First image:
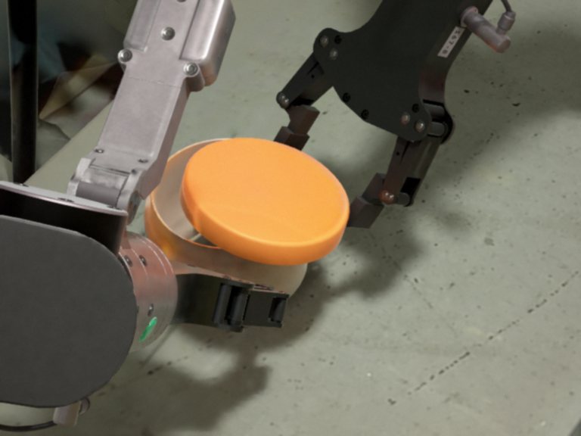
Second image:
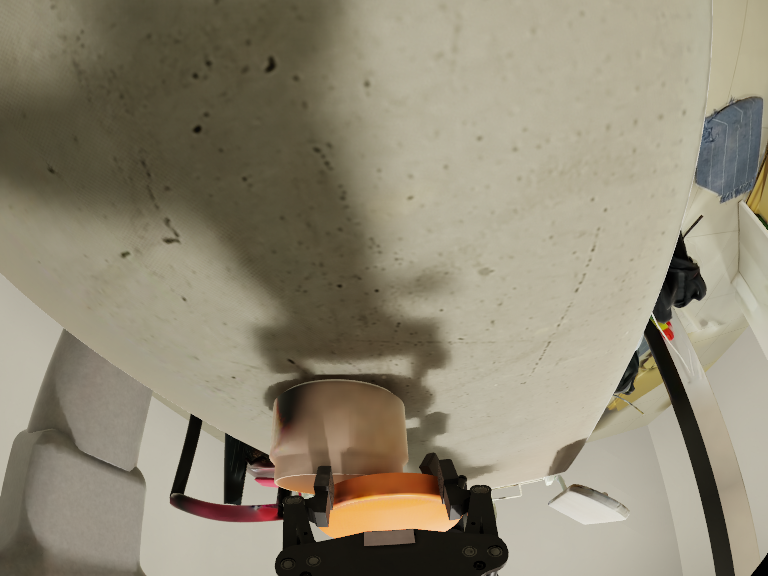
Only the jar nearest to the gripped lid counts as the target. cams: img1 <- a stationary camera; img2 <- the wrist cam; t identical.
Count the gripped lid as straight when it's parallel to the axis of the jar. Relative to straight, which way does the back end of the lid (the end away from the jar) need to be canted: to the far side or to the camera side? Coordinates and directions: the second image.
Far side

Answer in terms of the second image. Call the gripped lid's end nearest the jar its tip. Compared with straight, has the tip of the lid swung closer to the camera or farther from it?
farther

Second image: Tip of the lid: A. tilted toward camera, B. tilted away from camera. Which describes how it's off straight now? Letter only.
B

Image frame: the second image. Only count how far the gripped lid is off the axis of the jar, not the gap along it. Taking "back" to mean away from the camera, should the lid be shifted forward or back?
back

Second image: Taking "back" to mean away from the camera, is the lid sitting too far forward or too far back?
too far forward

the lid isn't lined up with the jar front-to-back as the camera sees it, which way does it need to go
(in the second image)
back, away from the camera

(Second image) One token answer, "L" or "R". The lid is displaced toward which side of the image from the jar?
R
